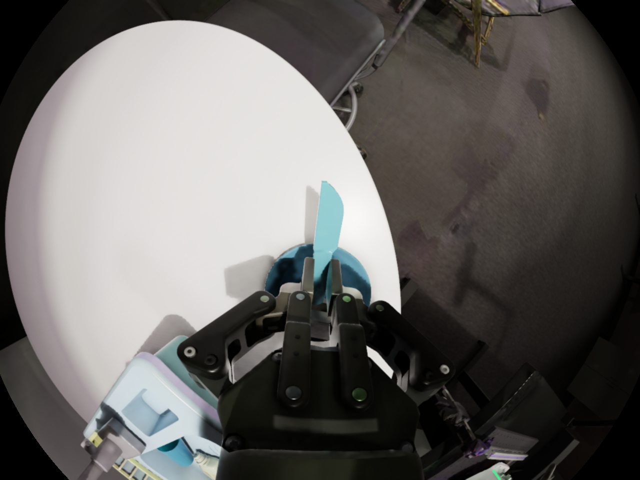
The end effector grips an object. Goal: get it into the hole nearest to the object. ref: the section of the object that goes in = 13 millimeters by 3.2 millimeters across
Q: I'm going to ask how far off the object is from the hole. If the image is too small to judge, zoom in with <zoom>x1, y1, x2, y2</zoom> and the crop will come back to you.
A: <zoom>260, 240, 360, 340</zoom>
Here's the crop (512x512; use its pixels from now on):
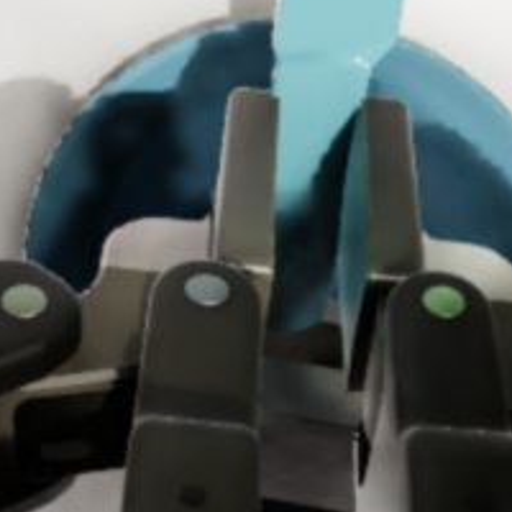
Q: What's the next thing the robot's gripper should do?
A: Swing the object's back end 5.6 degrees toward the camera, pivoting on its leading end. Roll it 11.4 degrees clockwise, as seen from its back end. Move the object 2.2 mm right. Then slide it straight in.
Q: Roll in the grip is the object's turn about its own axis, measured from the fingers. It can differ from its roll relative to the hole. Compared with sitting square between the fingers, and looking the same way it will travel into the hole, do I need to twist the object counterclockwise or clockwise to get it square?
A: clockwise
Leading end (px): [282, 326]
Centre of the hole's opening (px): [294, 338]
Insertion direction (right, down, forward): [-0.11, 0.77, 0.63]
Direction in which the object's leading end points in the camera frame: [-0.11, 0.82, 0.55]
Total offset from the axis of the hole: 2.2 mm
